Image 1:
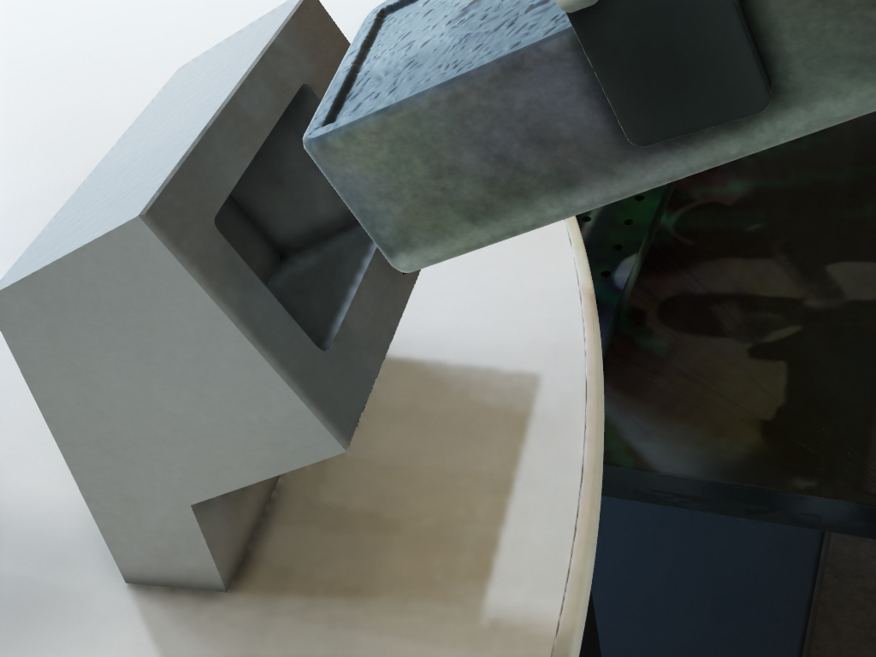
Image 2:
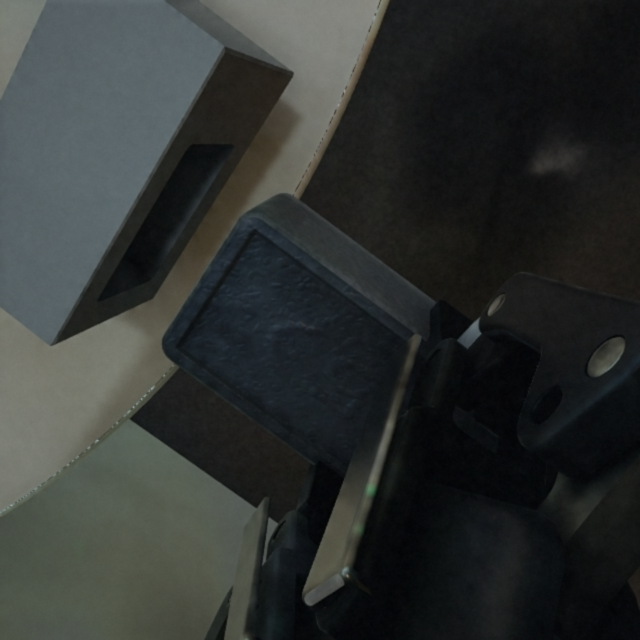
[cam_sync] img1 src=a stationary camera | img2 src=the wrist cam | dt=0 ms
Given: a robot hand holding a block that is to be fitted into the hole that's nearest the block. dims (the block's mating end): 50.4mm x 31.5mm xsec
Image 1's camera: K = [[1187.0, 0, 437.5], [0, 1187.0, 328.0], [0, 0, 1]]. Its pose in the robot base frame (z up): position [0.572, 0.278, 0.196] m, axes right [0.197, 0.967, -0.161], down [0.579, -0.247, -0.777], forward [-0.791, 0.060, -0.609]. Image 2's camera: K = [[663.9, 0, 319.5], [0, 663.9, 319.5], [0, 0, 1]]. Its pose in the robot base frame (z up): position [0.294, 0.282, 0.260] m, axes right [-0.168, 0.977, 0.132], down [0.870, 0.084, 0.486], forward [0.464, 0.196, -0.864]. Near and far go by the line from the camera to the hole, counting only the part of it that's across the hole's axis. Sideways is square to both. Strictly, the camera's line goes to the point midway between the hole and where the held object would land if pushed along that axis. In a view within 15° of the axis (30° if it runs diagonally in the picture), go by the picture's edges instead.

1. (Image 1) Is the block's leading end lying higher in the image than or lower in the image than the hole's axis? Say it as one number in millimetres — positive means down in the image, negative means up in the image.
-7

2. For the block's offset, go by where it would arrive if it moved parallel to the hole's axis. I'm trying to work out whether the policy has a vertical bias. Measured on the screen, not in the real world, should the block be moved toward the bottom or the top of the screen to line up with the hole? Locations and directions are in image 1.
Bottom

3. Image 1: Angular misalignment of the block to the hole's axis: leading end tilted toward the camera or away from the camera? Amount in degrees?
Toward, 1°

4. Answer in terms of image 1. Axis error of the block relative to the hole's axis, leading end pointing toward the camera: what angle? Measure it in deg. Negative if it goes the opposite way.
1

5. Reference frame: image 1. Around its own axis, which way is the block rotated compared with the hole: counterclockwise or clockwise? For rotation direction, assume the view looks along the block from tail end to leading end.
Counterclockwise

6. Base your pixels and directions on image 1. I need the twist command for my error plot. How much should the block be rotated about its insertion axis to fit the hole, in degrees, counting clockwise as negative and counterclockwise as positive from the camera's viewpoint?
-3°

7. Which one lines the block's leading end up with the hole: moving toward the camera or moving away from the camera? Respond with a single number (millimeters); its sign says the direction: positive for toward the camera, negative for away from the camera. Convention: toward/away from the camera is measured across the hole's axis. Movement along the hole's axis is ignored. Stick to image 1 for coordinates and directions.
-1

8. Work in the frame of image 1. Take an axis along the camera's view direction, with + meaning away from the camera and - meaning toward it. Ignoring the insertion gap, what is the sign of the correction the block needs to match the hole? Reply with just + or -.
+
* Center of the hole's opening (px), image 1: [314, 211]
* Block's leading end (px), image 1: [377, 139]
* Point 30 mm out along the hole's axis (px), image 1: [434, 152]
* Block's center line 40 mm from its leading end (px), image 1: [564, 60]
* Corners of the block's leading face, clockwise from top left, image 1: [363, 12], [444, 134], [392, 277], [293, 146]
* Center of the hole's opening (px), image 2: [168, 221]
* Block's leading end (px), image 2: [218, 264]
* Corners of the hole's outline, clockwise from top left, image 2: [189, 144], [236, 144], [151, 280], [94, 303]
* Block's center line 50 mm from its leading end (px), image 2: [361, 371]
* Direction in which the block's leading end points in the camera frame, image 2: [-0.80, -0.60, -0.03]
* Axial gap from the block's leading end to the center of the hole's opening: 21 mm
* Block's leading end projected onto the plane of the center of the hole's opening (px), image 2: [159, 219]
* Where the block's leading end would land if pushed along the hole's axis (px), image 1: [296, 181]

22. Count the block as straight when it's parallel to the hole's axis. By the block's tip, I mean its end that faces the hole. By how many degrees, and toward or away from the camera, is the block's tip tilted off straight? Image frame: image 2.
4 degrees, toward the camera.

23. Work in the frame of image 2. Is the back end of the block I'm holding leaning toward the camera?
No.
